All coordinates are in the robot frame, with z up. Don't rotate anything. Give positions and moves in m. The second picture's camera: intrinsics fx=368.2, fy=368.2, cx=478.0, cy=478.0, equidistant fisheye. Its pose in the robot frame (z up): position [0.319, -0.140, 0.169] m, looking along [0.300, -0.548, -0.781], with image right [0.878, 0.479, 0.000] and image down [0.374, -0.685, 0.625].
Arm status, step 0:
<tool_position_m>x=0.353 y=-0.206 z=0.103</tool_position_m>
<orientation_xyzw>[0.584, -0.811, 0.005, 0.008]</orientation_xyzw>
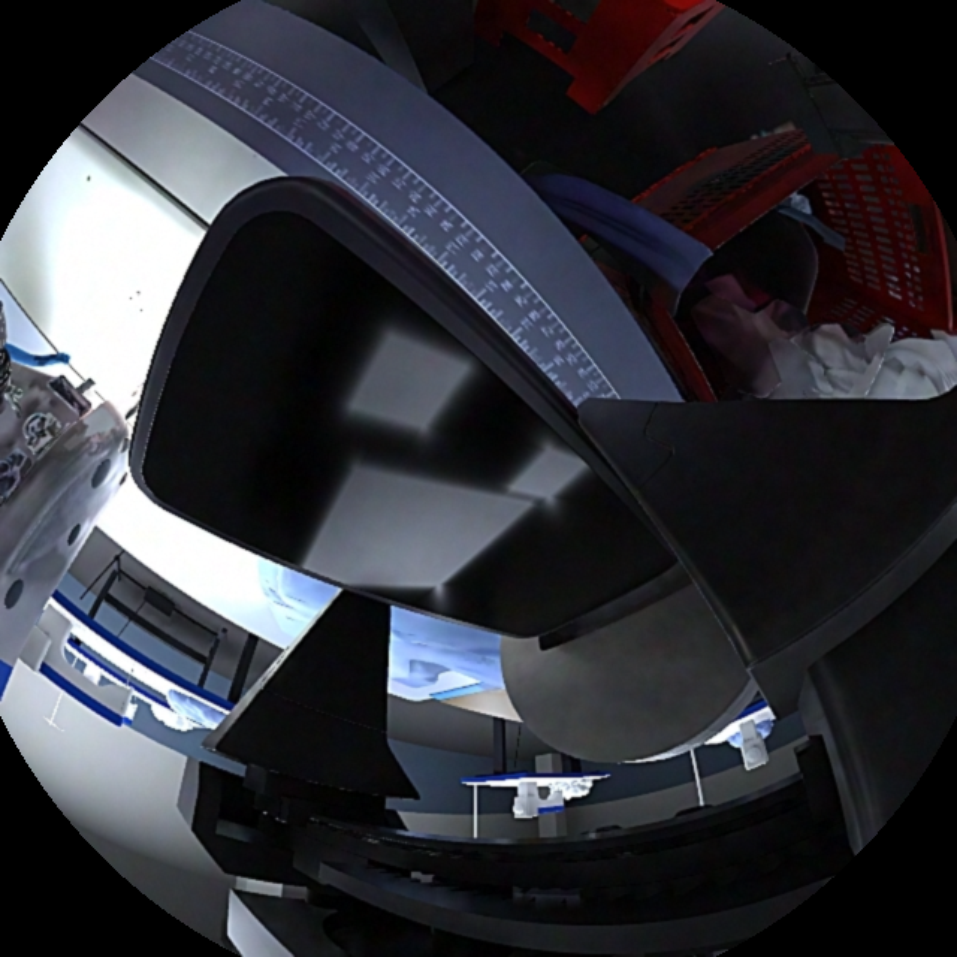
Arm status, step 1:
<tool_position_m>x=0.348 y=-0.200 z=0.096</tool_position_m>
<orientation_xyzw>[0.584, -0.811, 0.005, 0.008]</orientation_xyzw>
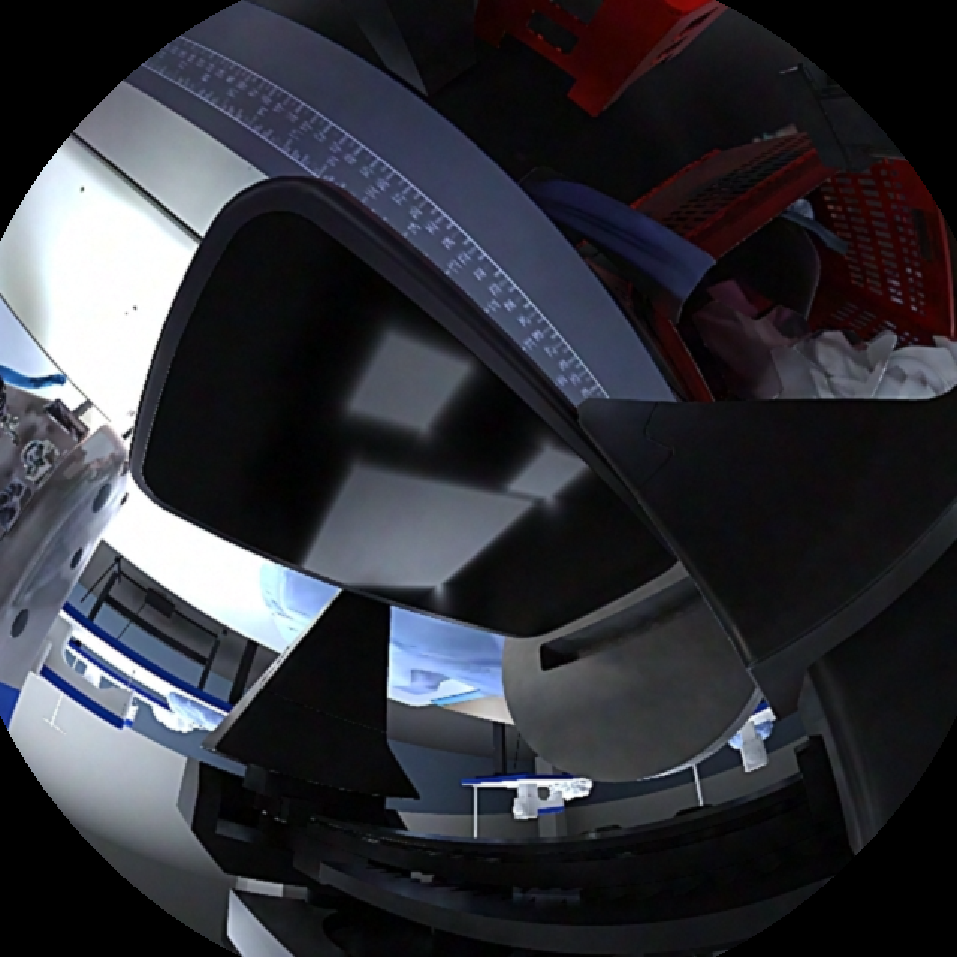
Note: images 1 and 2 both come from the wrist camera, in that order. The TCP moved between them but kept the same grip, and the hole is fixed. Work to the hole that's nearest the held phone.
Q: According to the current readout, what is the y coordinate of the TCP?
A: -0.200 m
